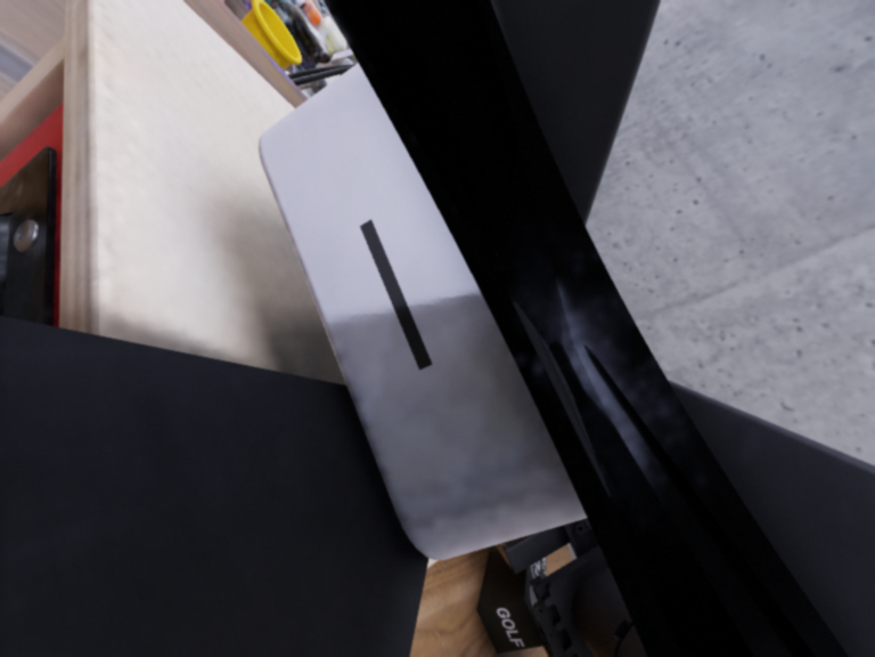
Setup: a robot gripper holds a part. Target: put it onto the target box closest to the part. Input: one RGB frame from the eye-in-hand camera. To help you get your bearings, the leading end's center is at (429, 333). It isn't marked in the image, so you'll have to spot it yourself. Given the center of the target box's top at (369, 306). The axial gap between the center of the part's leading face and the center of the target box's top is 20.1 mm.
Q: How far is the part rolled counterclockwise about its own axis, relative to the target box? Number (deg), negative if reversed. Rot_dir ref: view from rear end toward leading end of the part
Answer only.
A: +12

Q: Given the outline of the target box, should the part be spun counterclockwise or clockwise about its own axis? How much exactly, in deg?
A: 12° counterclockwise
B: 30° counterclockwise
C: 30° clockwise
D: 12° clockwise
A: D
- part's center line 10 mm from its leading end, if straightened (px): (462, 317)

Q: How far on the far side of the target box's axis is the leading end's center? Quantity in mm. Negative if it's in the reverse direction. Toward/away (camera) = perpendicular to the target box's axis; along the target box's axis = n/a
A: -17.5
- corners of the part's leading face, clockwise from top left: (234, 114), (432, 244), (513, 427), (418, 594)

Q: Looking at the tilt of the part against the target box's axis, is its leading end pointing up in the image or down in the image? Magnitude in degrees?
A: 1° down

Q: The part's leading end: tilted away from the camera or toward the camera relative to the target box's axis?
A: toward

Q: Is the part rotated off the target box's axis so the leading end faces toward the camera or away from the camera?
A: toward
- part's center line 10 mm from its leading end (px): (462, 317)

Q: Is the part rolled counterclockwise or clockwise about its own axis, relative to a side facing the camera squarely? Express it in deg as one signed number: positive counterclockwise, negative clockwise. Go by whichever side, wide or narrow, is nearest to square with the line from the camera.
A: -8
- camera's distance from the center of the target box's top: 13.0 cm
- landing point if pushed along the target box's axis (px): (367, 361)
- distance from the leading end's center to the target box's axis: 22.7 mm
